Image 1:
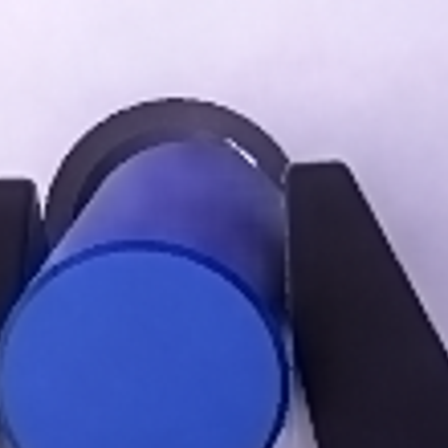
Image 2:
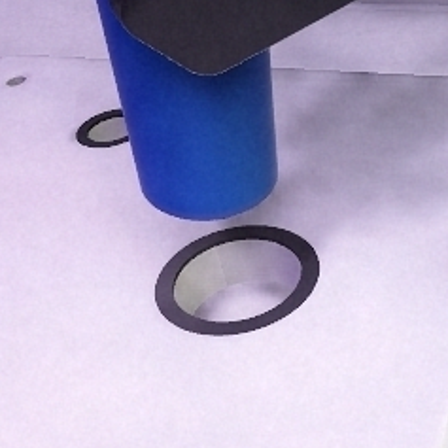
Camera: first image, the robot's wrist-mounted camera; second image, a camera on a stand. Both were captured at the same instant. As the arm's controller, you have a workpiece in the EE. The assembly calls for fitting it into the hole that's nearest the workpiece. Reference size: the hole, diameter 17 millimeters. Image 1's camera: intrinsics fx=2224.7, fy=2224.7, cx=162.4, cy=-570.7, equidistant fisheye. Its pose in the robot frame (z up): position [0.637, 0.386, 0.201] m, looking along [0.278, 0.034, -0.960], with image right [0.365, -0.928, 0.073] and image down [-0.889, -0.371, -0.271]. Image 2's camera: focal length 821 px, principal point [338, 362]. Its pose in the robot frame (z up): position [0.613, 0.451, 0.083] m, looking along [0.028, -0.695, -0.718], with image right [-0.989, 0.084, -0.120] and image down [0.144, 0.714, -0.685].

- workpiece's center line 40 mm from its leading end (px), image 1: [152, 350]
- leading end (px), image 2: [209, 177]
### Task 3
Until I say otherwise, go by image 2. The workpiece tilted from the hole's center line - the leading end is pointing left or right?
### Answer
left
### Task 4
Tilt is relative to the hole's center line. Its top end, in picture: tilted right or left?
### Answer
right
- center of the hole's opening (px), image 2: [236, 276]
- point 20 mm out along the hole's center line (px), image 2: [200, 142]
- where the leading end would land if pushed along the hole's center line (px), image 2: [237, 277]
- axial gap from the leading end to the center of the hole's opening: 15.5 mm
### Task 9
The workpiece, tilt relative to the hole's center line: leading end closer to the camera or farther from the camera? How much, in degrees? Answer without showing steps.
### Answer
farther, 7 deg
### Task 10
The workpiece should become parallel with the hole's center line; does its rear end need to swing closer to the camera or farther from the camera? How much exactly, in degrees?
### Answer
farther, 7 deg
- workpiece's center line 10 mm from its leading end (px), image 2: [198, 103]
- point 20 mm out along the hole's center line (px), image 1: [197, 250]
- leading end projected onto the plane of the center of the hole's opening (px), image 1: [173, 228]
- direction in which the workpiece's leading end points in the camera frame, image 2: [0.00, 0.62, 0.78]
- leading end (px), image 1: [188, 244]
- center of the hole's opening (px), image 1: [176, 228]
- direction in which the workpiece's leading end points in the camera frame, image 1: [0.06, 0.21, 0.98]
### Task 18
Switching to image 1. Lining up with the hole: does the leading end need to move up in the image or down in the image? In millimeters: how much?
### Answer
0.0 mm
